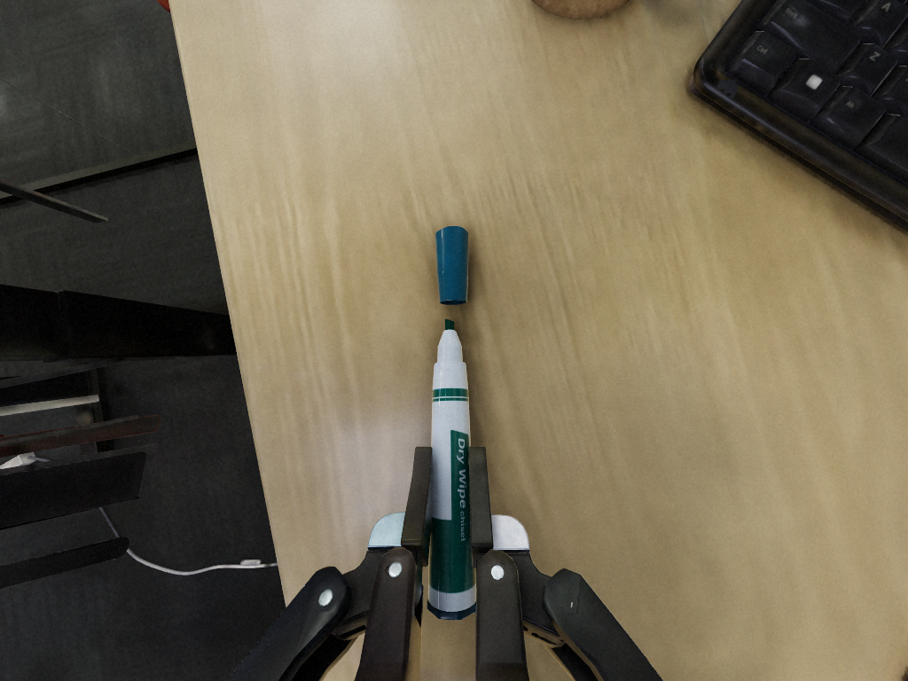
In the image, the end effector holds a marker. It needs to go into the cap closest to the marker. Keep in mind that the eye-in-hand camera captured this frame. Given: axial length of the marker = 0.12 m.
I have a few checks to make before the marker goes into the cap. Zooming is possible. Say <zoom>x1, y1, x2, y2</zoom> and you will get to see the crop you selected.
<zoom>390, 260, 490, 360</zoom>
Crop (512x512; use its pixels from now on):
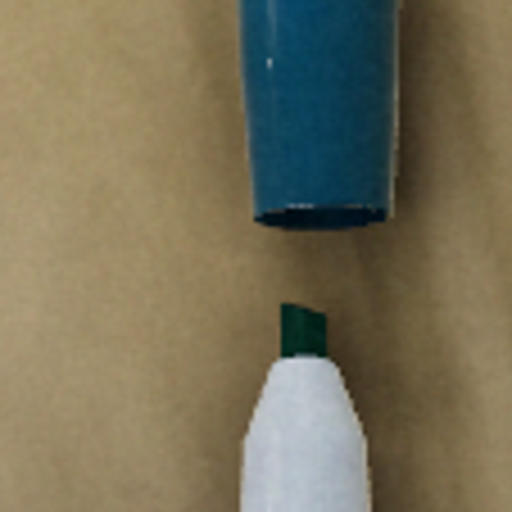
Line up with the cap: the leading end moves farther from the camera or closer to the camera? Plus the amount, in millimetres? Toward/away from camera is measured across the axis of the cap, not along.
Hard to tell from this view: somewhere between 14.0 mm closer and 3.0 mm closer. I'd look again from closer, or from another side.
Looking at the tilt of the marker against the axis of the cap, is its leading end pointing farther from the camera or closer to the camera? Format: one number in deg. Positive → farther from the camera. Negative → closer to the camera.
15
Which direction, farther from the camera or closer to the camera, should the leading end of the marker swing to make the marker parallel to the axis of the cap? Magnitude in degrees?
15° closer
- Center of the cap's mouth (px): [323, 218]
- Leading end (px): [298, 299]
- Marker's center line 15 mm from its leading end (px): [300, 440]
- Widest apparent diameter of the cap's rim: 131 px
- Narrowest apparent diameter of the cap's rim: 24 px
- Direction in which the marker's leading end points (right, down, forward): [-0.01, -0.95, 0.30]
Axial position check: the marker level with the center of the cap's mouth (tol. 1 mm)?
No
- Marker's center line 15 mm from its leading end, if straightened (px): [302, 446]
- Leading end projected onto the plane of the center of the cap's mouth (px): [297, 227]
